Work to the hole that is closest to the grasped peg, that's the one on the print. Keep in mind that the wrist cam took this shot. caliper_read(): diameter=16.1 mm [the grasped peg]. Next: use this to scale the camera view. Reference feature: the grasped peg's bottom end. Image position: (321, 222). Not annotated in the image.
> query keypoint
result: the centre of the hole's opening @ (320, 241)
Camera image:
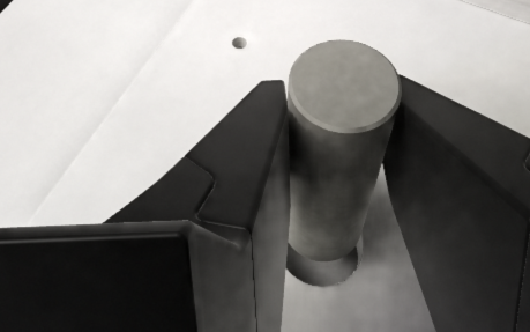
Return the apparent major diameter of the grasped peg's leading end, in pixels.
81
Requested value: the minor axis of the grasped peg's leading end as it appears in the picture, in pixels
75
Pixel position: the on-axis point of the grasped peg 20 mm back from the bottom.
(329, 177)
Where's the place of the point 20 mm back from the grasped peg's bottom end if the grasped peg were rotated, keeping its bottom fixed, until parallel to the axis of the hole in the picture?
(332, 178)
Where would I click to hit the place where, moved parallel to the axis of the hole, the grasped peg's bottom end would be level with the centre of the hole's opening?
(320, 225)
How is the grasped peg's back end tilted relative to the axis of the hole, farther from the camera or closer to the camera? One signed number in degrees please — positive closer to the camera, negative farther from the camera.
0
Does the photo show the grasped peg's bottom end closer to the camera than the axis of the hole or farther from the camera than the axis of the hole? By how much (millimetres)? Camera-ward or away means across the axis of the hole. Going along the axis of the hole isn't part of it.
3 mm farther
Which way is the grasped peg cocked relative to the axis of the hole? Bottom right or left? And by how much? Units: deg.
2 deg right
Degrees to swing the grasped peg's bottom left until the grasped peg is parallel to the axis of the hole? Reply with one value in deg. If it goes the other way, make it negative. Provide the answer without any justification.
+2
